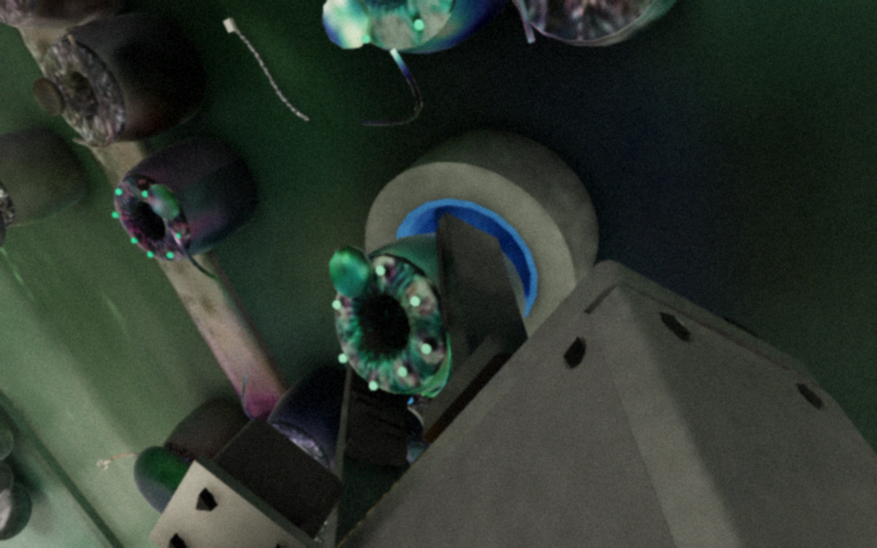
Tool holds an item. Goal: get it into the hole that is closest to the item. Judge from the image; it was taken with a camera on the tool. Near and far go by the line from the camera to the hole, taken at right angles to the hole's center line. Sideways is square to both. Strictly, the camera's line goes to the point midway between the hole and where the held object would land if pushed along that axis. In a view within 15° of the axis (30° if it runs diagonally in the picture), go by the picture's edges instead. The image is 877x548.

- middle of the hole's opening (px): x=462, y=270
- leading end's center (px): x=466, y=299
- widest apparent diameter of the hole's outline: 142 px
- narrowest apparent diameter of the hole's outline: 111 px
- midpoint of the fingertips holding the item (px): x=419, y=297
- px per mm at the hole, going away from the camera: 2.1
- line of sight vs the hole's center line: 39 deg
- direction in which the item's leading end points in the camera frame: [0.57, -0.13, 0.81]
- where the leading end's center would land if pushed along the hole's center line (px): x=476, y=286
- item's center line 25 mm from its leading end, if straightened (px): x=437, y=338
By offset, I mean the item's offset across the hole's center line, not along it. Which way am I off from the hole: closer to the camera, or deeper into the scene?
Deeper into the scene.
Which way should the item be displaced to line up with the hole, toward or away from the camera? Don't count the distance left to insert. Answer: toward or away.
toward
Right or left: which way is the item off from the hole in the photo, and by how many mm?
Right, 7.9 mm
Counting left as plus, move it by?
7.9 mm
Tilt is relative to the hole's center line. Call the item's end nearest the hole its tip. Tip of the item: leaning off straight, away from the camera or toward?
Away
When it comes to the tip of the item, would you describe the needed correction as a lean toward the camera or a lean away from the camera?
Toward
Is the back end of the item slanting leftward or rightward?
It slants leftward.
